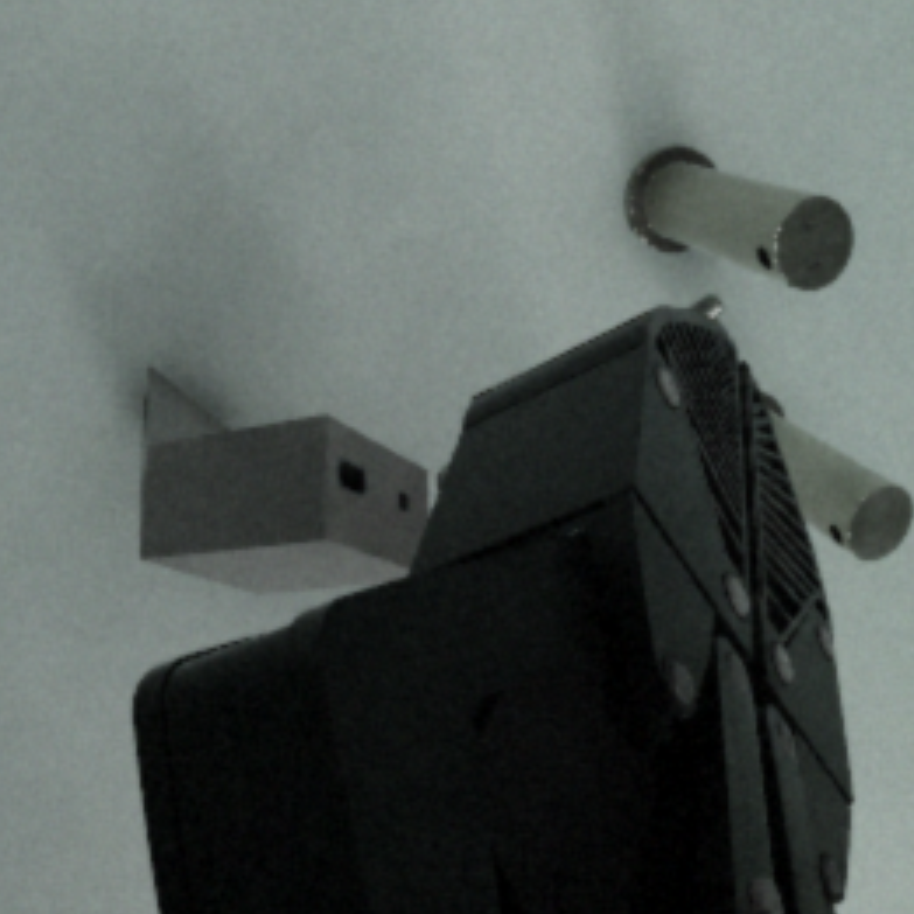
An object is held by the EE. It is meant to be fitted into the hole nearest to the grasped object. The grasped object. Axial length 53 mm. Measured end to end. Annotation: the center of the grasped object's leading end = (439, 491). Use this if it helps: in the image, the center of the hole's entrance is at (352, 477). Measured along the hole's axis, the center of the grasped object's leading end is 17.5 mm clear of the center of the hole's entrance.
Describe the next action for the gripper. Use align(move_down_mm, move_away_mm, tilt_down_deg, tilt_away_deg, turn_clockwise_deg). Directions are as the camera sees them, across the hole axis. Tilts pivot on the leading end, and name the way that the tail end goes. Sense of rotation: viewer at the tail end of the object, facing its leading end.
align(-4.4, 3.9, 24, -14, 0)
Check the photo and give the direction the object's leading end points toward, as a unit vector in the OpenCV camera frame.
[-0.83, 0.55, -0.07]
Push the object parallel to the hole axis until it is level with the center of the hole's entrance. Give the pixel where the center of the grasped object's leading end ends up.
(345, 505)
